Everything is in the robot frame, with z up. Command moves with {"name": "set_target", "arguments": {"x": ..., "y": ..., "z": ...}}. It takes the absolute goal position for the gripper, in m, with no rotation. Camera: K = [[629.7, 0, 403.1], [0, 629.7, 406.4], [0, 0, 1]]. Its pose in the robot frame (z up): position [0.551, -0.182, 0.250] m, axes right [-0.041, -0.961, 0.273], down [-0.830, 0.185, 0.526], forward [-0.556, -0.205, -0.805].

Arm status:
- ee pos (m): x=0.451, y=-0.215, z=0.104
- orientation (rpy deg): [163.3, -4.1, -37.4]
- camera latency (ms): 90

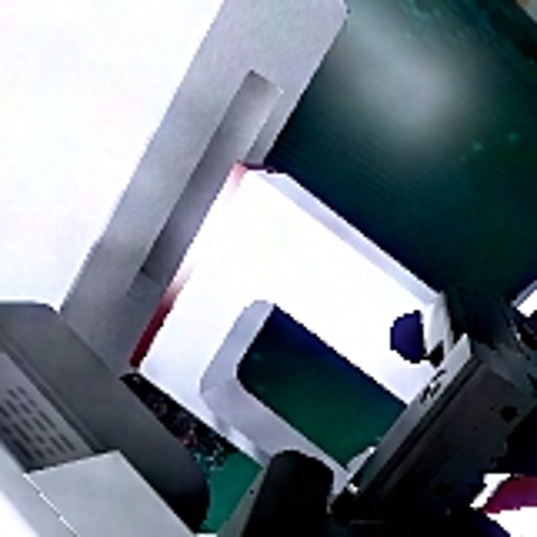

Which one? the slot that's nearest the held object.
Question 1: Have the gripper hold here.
{"name": "set_target", "arguments": {"x": 0.451, "y": -0.215, "z": 0.104}}
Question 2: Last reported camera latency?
90 ms
